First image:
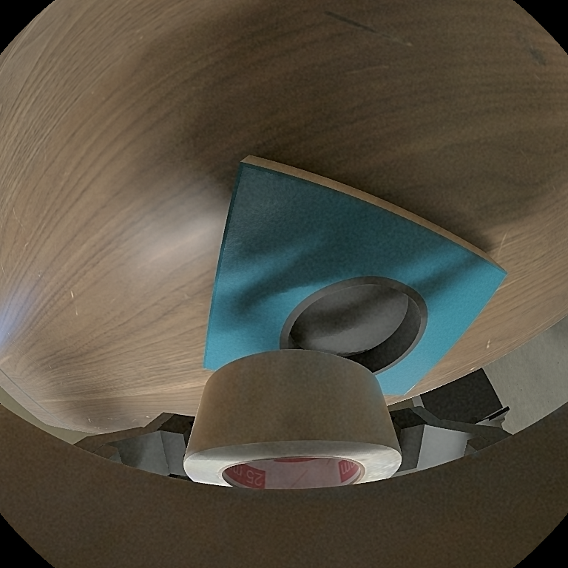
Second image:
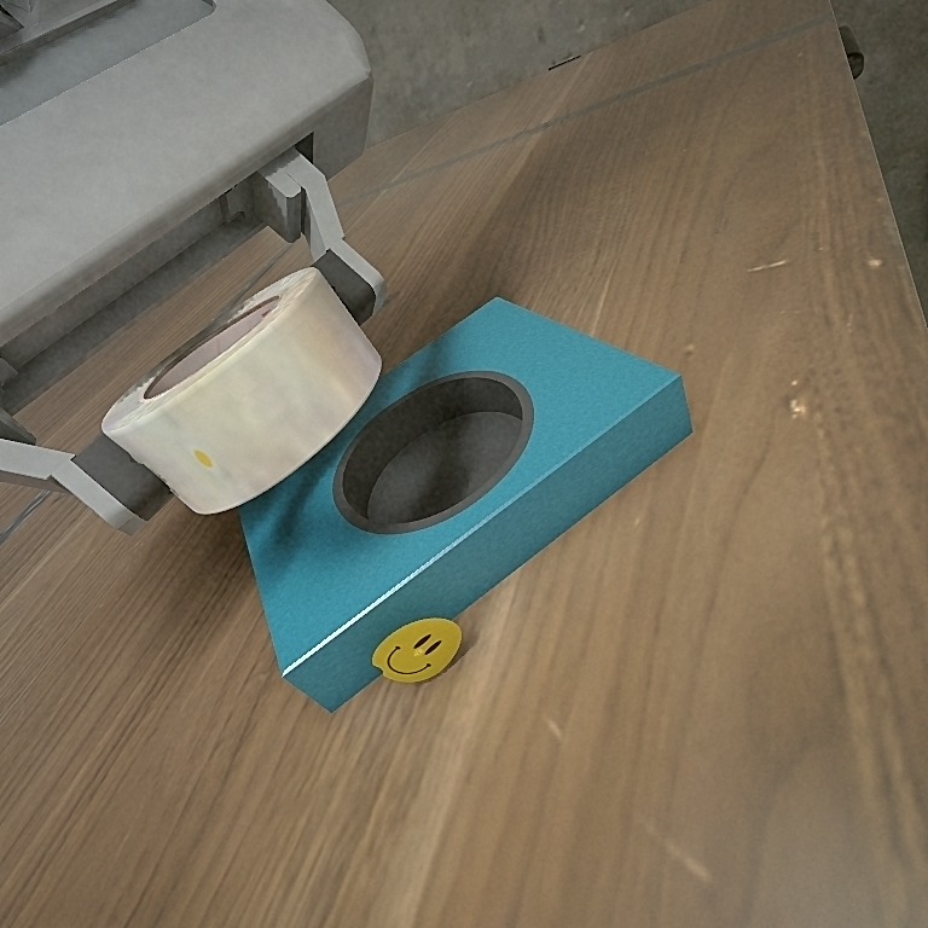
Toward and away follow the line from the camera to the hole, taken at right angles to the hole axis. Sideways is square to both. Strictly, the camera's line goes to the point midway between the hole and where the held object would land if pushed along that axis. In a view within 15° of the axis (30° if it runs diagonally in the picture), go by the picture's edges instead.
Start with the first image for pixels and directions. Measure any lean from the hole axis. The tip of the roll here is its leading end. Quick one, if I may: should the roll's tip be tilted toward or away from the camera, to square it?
Toward
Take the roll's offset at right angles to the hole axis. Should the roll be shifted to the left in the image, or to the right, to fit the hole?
It should be shifted to the right.
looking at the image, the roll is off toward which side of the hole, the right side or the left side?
the left side
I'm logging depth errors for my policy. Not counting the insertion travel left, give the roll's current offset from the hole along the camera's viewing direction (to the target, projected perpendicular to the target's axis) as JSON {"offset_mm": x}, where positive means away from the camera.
{"offset_mm": -10.2}
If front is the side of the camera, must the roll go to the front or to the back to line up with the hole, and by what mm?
To the back, 10.2 mm.
